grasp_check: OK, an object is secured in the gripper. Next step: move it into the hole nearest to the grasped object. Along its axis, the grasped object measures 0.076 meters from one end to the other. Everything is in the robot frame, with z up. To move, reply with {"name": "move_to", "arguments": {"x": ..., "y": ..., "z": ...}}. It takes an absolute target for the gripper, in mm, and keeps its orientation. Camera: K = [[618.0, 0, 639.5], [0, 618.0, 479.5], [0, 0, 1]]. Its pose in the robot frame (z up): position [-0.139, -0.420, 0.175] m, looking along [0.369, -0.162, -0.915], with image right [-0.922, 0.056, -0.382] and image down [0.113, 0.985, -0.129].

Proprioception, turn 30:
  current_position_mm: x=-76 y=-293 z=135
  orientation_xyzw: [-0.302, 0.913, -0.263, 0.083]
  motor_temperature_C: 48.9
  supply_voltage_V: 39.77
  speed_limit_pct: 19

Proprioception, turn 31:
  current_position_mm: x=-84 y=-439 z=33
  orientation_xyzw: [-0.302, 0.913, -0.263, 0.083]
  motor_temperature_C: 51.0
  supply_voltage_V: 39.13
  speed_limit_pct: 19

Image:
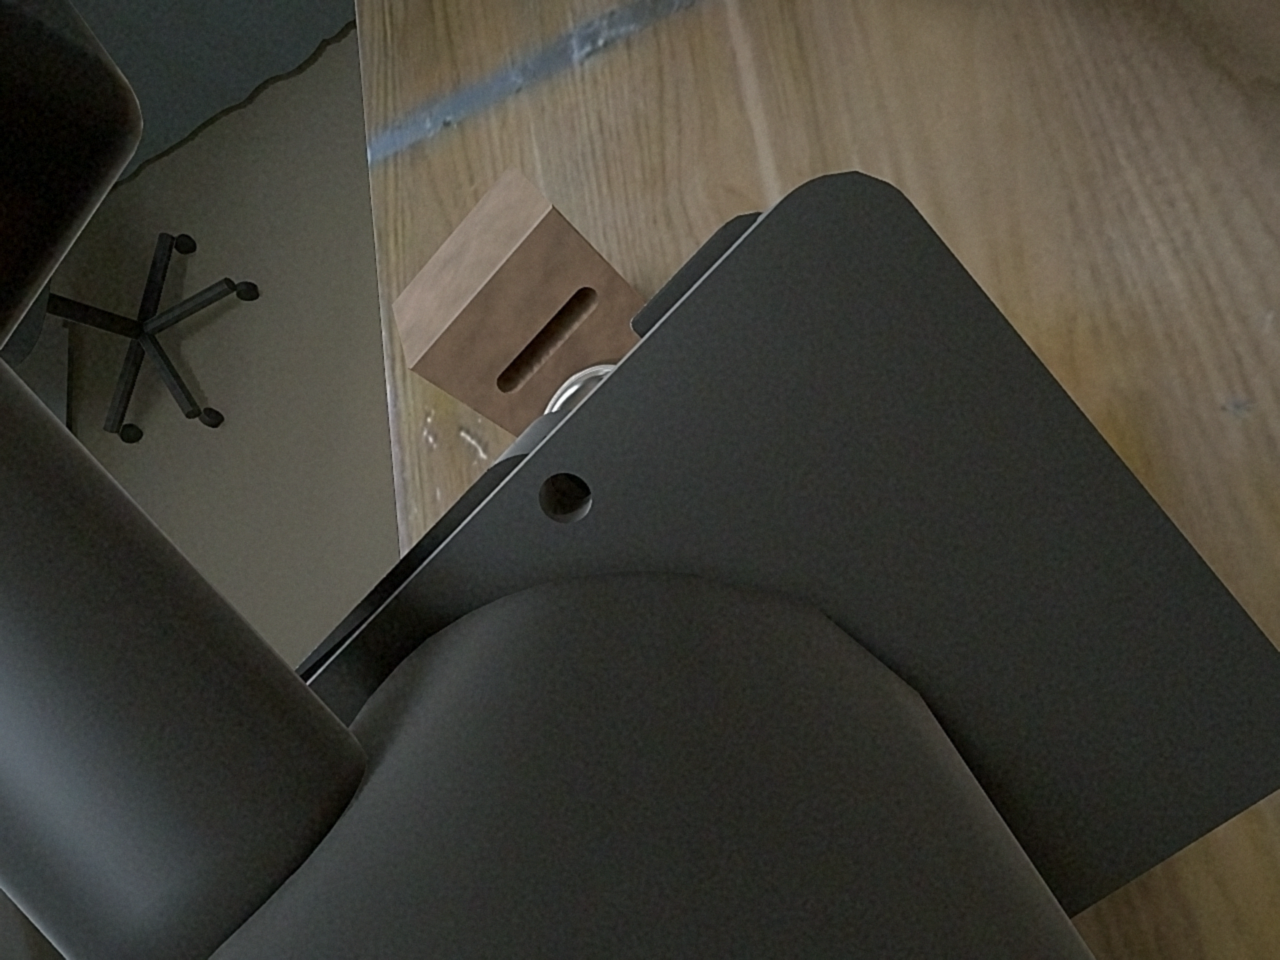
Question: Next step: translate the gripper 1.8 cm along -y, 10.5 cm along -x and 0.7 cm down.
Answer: {"name": "move_to", "arguments": {"x": -189, "y": -457, "z": 26}}
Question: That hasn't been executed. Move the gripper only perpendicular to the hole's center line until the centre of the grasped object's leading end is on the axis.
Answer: {"name": "move_to", "arguments": {"x": -85, "y": -442, "z": 36}}
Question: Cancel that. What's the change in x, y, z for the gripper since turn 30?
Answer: x=-8 y=-146 z=-102
